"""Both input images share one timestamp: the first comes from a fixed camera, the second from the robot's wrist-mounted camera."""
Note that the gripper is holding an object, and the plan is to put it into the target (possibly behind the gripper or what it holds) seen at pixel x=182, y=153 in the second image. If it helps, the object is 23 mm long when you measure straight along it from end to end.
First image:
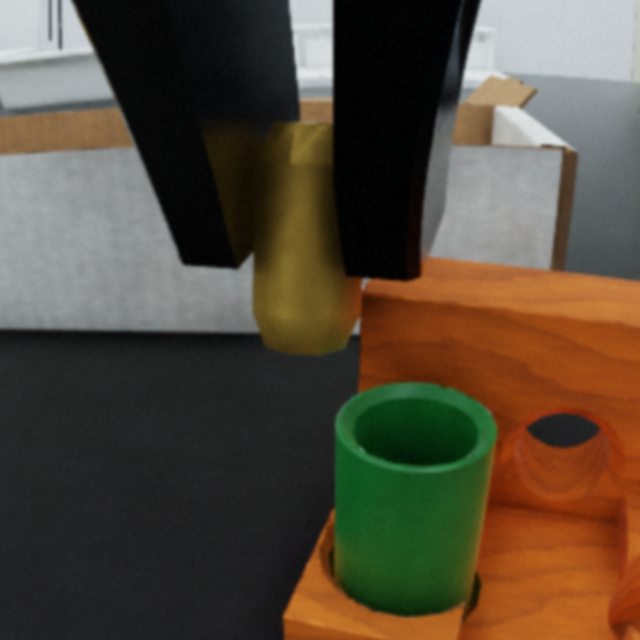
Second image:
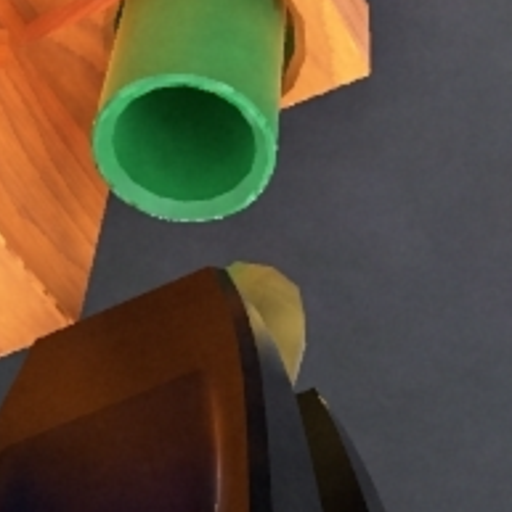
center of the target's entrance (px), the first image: (416, 421)
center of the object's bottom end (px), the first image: (304, 345)
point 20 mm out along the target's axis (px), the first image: (427, 249)
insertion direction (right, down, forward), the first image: [0.02, 0.90, 0.44]
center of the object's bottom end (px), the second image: (258, 290)
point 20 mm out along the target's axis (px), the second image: (159, 293)
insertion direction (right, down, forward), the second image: [0.05, -0.66, 0.75]
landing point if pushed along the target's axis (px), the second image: (263, 230)
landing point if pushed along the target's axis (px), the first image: (305, 417)
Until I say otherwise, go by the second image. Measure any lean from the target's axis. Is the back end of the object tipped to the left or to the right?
left
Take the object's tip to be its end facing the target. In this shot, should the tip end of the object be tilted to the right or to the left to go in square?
It should be tilted to the left.
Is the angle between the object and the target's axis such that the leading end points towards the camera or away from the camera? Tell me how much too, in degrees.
towards, 8.0°
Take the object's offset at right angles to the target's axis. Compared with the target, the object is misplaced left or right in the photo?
Right
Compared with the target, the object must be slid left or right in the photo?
Left
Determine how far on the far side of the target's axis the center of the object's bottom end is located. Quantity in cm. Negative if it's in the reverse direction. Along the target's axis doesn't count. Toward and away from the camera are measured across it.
0.9
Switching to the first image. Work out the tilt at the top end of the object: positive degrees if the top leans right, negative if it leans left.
+2.0°
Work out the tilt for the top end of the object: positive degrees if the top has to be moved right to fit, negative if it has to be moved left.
-2.0°
